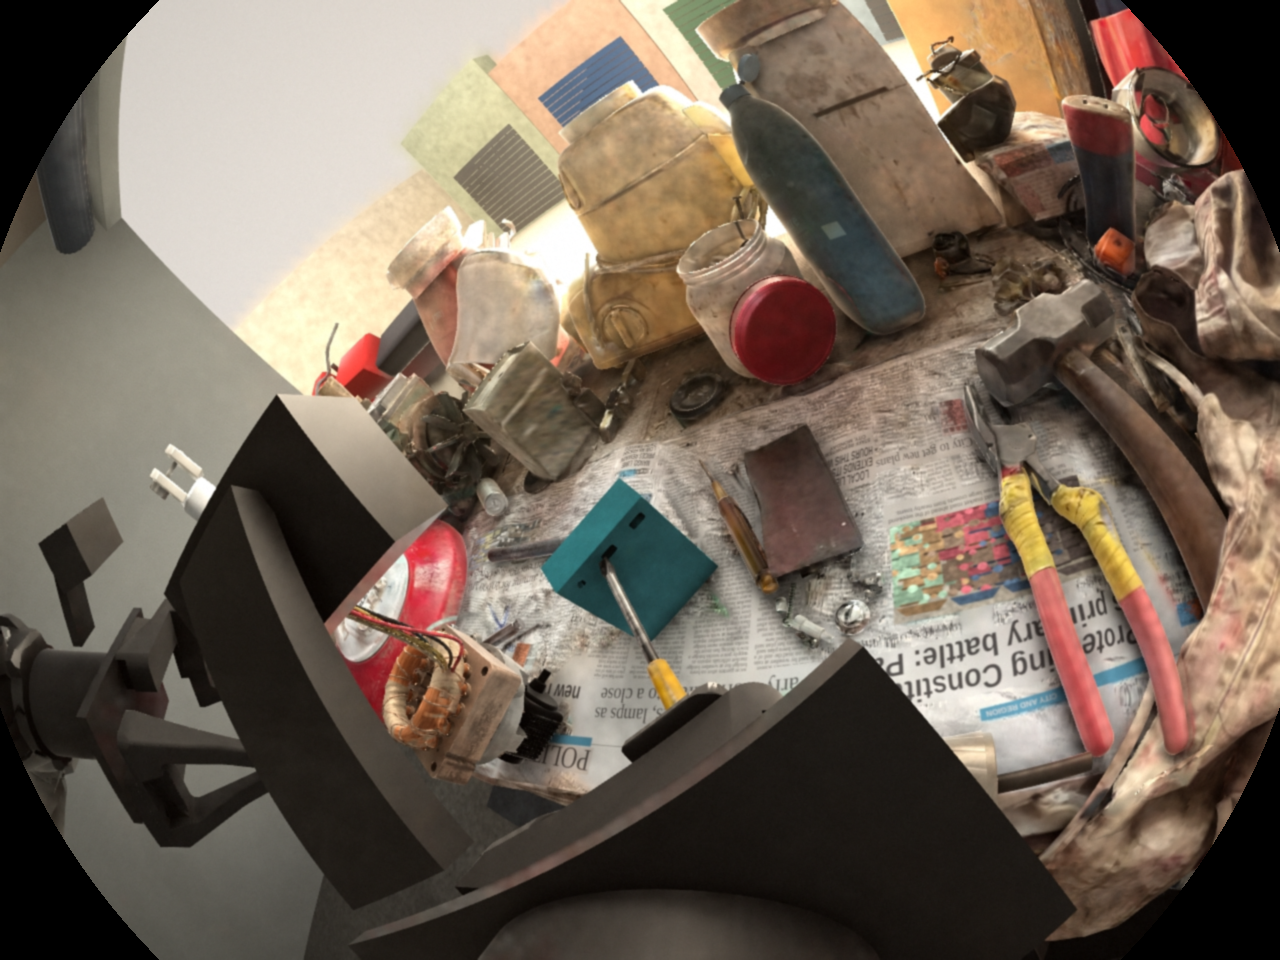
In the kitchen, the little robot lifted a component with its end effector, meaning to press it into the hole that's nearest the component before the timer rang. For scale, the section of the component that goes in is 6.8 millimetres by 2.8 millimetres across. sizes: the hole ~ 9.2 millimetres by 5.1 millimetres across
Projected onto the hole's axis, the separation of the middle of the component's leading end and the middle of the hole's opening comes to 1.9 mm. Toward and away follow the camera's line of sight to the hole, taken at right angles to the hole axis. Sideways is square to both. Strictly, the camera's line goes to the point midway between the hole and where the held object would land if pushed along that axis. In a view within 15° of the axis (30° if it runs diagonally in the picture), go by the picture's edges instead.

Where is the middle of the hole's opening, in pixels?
(609, 552)

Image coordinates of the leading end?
(602, 560)

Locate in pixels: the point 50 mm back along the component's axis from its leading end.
(639, 626)

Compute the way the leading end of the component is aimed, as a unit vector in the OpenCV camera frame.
[-0.37, -0.43, 0.82]

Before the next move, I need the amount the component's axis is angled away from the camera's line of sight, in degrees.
40 degrees

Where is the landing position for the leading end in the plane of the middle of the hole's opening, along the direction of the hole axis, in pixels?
(600, 558)

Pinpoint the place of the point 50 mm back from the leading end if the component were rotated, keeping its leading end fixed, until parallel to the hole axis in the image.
(652, 617)

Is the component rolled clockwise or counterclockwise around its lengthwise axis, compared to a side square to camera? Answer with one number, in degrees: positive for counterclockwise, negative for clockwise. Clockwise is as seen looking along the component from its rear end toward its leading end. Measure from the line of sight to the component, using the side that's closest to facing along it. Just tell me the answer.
23

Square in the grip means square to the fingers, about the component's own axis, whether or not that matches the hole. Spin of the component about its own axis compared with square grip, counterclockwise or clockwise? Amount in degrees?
Counterclockwise, 7 degrees

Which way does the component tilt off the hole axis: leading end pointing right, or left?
Right
